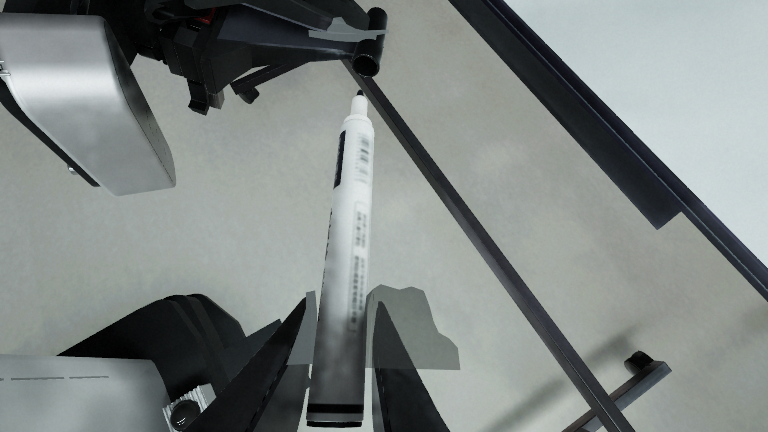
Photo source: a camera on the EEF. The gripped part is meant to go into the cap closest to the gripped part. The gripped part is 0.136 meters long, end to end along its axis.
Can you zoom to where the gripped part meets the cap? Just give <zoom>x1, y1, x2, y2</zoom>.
<zoom>300, 50, 410, 160</zoom>
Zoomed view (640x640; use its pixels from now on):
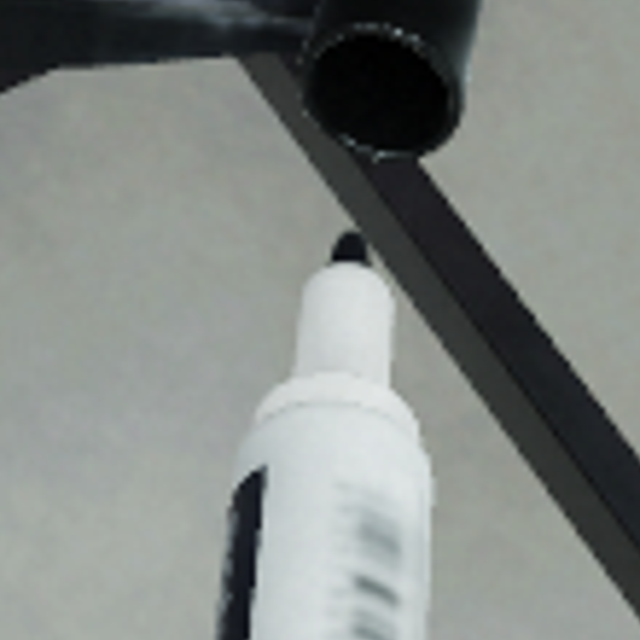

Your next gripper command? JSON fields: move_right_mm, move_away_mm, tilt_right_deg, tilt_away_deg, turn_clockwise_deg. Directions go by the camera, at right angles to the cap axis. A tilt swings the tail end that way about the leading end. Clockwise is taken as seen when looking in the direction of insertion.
{"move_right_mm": -0.5, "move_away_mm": -1.8, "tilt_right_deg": -6, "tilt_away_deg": 8, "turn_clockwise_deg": 0}
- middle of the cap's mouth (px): [379, 97]
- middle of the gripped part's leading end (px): [352, 235]
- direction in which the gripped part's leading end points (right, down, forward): [0.02, -0.87, 0.50]
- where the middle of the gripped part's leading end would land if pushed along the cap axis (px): [381, 115]
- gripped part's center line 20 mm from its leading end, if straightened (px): [306, 427]
